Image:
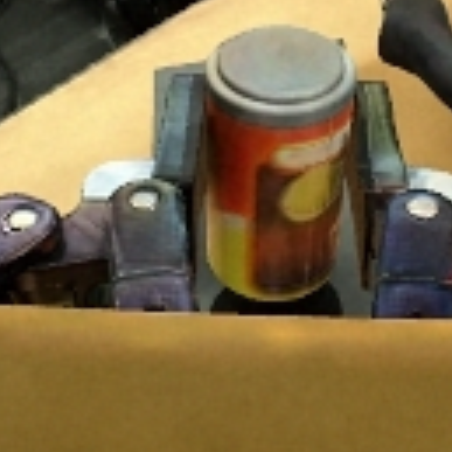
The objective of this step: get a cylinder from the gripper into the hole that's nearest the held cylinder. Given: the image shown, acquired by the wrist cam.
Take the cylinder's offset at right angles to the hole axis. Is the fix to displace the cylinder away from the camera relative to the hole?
No

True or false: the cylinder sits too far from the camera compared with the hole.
True

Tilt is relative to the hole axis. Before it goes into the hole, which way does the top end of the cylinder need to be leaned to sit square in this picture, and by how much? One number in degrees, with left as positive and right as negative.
10°

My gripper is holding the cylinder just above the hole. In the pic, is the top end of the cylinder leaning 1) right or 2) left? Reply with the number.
1

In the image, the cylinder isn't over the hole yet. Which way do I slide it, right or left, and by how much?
Left, 2.1 mm

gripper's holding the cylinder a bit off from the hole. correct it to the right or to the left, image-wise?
to the left

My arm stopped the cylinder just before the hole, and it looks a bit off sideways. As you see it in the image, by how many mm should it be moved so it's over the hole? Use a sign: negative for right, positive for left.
+2.1 mm
